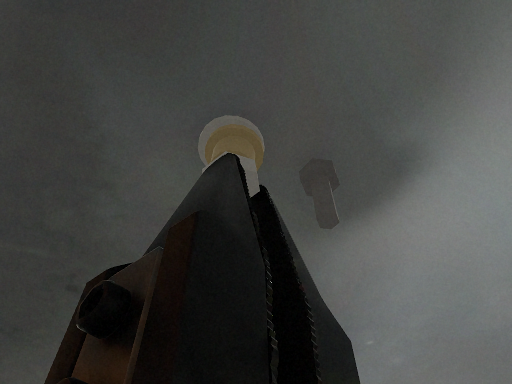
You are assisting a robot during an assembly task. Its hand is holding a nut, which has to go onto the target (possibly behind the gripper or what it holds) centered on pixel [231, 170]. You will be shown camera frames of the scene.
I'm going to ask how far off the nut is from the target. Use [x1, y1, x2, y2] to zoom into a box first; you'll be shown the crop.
[190, 130, 290, 230]
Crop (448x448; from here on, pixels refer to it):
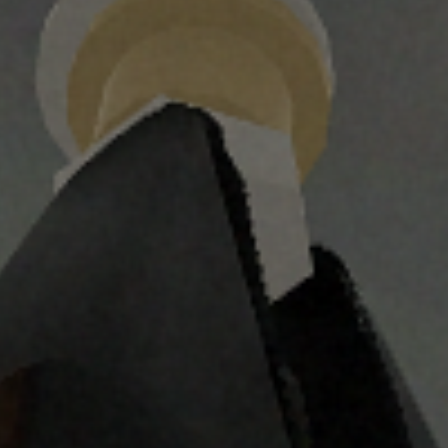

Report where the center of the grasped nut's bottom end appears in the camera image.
[185, 211]

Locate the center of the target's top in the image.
[187, 180]

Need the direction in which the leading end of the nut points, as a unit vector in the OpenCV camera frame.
[-0.08, -0.57, 0.82]

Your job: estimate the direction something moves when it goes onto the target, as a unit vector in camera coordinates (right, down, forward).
[0.02, -0.57, 0.82]

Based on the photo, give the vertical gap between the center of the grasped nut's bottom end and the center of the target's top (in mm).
2

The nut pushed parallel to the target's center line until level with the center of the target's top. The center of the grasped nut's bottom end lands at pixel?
[188, 188]
